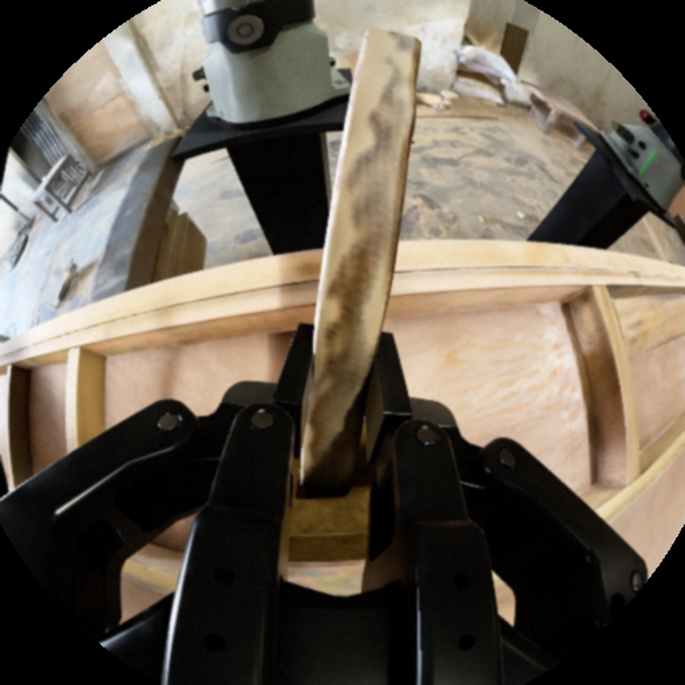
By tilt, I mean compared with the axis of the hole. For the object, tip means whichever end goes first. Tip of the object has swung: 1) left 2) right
1
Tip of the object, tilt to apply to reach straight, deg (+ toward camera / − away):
4.9°
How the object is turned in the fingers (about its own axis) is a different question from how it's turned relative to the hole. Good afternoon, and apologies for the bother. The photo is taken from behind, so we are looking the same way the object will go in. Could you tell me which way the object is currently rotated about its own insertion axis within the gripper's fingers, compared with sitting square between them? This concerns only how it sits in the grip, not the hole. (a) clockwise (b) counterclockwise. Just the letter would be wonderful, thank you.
b
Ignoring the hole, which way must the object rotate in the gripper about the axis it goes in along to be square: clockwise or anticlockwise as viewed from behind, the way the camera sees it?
clockwise
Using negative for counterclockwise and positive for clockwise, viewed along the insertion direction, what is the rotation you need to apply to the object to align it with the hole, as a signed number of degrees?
+4.5°
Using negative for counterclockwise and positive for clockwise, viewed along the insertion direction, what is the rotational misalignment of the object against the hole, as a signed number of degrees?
-4.5°
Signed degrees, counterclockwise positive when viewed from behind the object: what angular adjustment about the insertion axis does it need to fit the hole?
-4.5
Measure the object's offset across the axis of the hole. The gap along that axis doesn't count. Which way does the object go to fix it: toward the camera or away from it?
Toward the camera, 1.7 mm.
